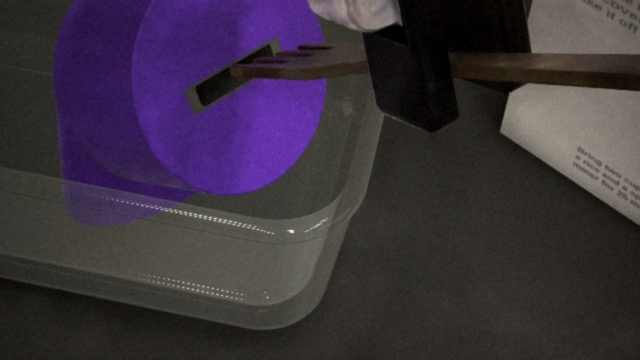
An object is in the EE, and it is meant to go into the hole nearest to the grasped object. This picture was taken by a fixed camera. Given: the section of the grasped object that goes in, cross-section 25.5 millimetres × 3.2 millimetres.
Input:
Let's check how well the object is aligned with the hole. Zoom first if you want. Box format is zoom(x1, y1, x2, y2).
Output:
zoom(120, 0, 480, 360)
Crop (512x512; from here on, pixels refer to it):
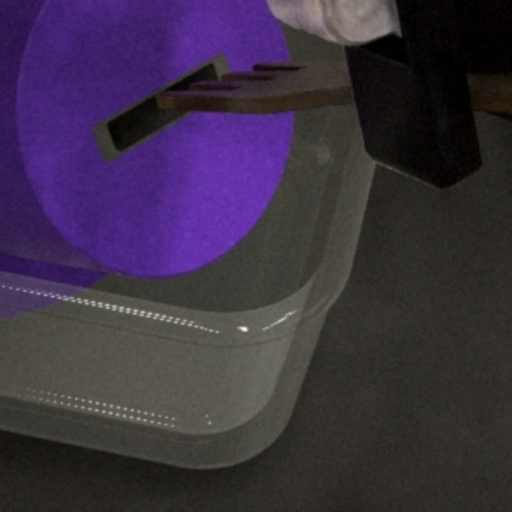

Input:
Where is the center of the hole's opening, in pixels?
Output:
(165,107)

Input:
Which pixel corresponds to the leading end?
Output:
(212,85)

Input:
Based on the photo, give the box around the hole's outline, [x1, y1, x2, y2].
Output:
[105, 61, 222, 153]

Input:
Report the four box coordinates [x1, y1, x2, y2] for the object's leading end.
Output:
[154, 61, 268, 110]

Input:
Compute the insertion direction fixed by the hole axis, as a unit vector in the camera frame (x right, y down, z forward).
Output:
[-0.65, -0.09, 0.76]

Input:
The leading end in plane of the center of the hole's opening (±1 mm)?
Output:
no

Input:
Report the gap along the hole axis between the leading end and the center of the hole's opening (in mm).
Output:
17.1 mm

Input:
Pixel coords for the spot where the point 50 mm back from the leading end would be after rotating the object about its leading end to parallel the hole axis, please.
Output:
(393,91)

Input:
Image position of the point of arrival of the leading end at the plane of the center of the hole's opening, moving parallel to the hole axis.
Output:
(159,83)

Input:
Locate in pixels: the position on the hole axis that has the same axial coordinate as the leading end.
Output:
(219,109)

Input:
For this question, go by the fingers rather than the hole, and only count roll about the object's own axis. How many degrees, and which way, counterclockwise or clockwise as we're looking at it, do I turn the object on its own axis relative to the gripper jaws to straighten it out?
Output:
8 degrees counterclockwise

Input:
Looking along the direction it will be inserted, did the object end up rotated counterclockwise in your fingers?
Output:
No

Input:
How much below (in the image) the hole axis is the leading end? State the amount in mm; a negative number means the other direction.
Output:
-4.6

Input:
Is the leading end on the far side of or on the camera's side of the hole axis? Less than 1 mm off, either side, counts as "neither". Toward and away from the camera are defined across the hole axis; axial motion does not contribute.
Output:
camera's side

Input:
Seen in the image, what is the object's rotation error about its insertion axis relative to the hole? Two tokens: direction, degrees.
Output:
clockwise 10

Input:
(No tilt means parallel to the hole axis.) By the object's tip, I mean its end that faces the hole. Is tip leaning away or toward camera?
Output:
away

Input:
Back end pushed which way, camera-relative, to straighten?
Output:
Away from the camera.

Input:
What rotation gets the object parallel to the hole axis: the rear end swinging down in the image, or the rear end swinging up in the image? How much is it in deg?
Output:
0°
